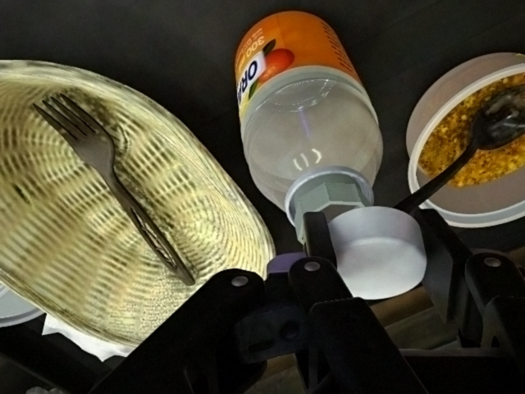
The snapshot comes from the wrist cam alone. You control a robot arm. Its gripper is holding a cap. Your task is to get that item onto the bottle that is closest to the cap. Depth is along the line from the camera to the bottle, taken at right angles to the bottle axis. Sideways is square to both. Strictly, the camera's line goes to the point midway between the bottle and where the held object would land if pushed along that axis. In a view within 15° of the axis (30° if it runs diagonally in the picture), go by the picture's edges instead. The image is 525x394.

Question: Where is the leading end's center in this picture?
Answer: (370, 239)
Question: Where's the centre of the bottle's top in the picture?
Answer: (337, 230)
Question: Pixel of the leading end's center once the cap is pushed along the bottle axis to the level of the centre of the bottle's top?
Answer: (364, 224)
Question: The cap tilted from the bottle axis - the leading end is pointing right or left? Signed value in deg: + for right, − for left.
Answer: 11
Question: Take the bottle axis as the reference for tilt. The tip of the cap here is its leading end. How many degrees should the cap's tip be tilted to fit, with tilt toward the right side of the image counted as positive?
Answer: -11°
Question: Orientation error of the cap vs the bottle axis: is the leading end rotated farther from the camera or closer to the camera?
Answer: Closer
